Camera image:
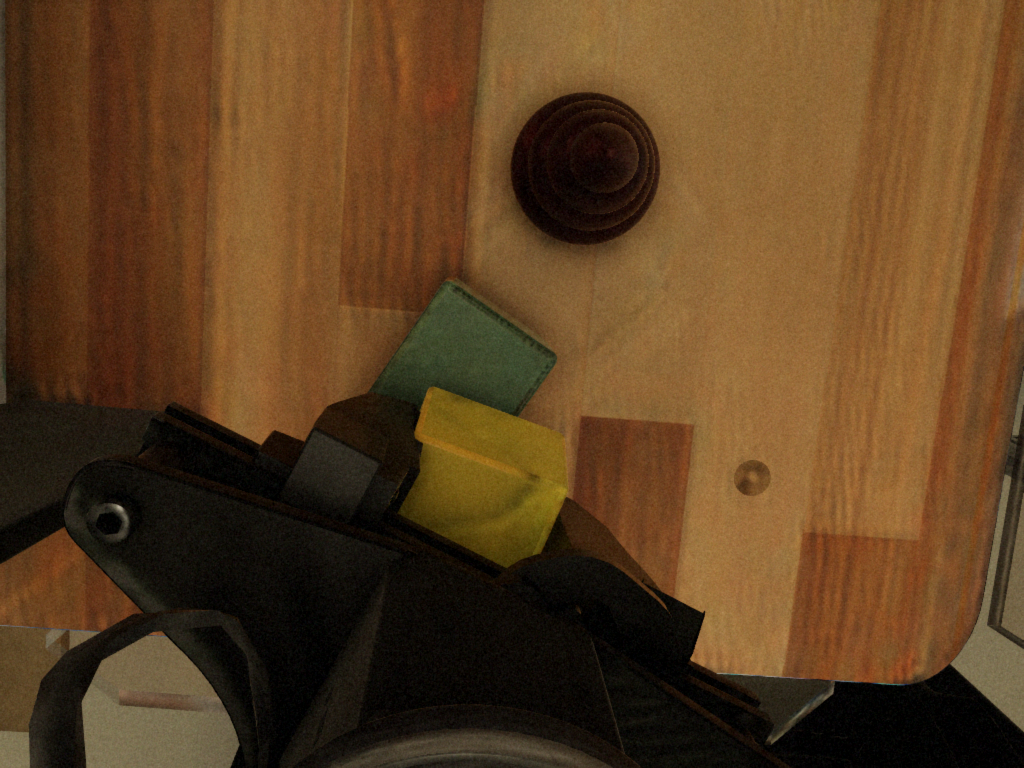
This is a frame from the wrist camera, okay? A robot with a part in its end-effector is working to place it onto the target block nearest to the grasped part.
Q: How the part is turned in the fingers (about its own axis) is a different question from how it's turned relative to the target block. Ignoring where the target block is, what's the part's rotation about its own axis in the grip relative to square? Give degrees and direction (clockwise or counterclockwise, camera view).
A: 8° counterclockwise
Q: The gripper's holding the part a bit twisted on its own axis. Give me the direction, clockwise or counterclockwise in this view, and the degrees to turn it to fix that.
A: Clockwise, 8°
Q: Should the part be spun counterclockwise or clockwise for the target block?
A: Clockwise
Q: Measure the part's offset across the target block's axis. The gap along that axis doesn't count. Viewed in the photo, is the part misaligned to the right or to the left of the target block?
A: Right
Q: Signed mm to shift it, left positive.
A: 11.1 mm
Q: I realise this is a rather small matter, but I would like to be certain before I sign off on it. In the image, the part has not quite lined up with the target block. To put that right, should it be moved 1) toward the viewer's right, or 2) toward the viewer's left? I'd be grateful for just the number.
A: 2
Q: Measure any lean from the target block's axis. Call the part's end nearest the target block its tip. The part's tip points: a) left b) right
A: b
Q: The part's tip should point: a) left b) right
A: a
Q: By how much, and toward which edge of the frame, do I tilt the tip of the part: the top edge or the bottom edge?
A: 8° toward the bottom edge
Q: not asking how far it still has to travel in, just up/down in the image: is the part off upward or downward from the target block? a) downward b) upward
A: a
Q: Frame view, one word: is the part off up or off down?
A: down
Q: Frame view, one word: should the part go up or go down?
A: up
